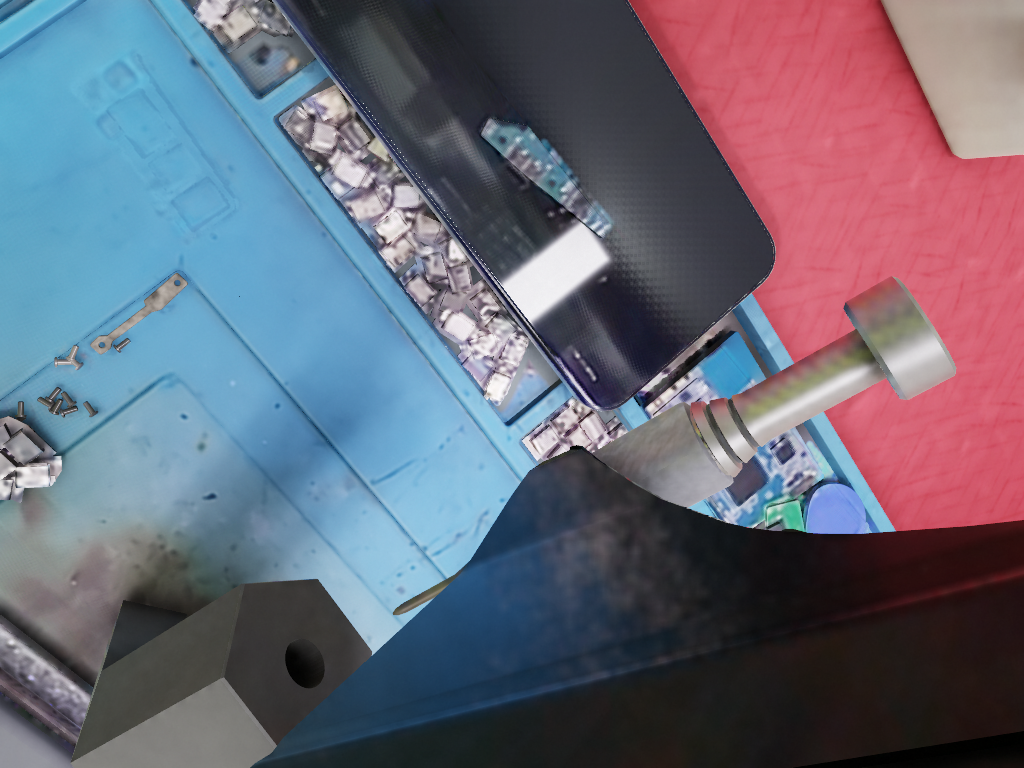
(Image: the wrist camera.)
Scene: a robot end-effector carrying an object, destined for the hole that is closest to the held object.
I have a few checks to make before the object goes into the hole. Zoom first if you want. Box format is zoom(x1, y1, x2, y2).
zoom(280, 510, 520, 750)
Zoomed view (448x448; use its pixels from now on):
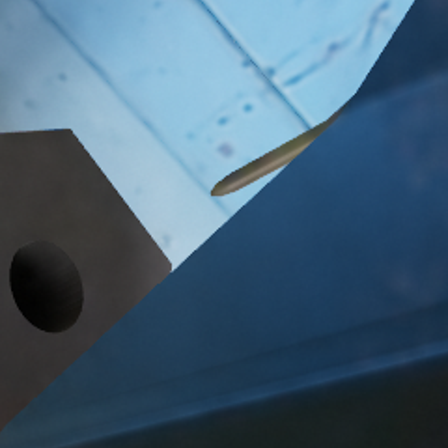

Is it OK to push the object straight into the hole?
Not yet. Tilt the object's back end 5° toward the camera, pivoting on its leading end. Move the object 4.8 mm toward the camera. Then guide it straight in.

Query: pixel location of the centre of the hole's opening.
(47, 285)

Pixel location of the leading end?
(212, 193)

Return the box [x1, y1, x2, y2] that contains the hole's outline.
[9, 240, 83, 332]

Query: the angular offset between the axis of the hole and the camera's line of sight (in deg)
46

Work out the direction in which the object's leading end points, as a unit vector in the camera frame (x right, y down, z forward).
[-0.80, 0.50, 0.33]

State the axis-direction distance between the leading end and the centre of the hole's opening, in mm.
21.4

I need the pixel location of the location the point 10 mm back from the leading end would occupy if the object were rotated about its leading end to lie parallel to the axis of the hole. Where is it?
(281, 156)

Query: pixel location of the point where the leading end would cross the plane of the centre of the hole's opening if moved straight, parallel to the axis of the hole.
(74, 268)

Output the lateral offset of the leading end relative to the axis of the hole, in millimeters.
4.8
